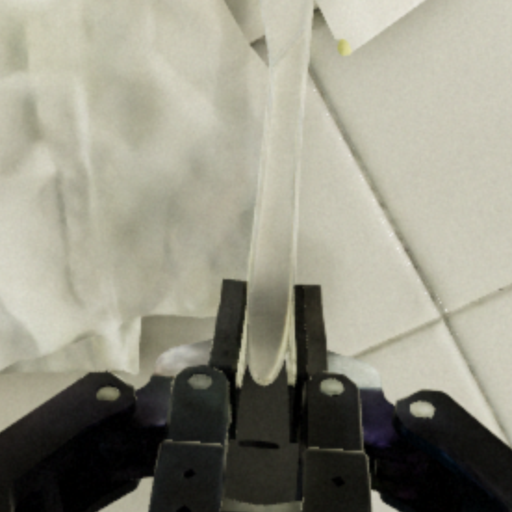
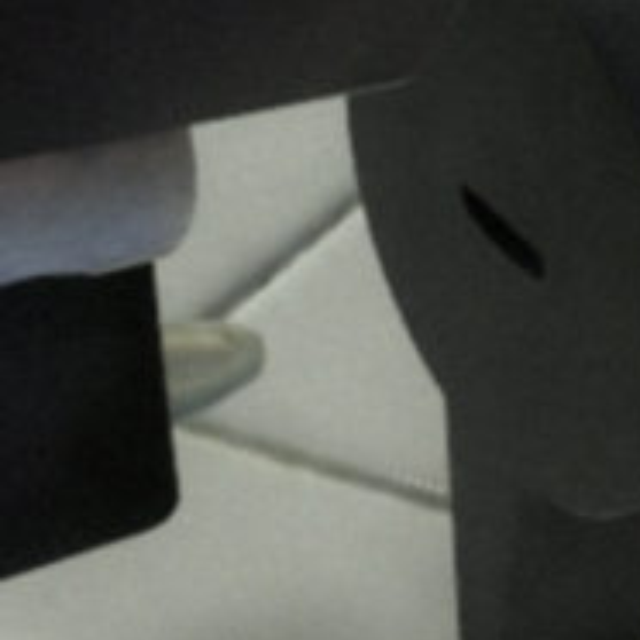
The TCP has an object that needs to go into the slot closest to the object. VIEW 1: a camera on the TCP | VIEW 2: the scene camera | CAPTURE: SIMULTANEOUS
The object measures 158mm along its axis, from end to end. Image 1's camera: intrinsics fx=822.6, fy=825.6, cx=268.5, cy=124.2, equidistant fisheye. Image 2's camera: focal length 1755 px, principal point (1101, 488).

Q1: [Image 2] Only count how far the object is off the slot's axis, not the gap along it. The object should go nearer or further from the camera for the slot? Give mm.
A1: Nearer, 2.5 mm.

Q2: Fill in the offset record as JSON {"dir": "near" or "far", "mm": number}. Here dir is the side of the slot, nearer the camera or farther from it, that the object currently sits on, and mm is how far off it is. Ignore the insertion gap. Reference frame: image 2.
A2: {"dir": "far", "mm": 2.5}

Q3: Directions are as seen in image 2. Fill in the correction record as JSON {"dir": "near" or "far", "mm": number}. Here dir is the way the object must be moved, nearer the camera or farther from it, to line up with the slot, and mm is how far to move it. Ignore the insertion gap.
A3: {"dir": "near", "mm": 2.5}

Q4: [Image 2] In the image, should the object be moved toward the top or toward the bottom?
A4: Top

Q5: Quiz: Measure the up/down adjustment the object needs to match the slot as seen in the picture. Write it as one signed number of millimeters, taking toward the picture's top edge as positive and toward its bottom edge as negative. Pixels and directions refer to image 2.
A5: +3.2 mm
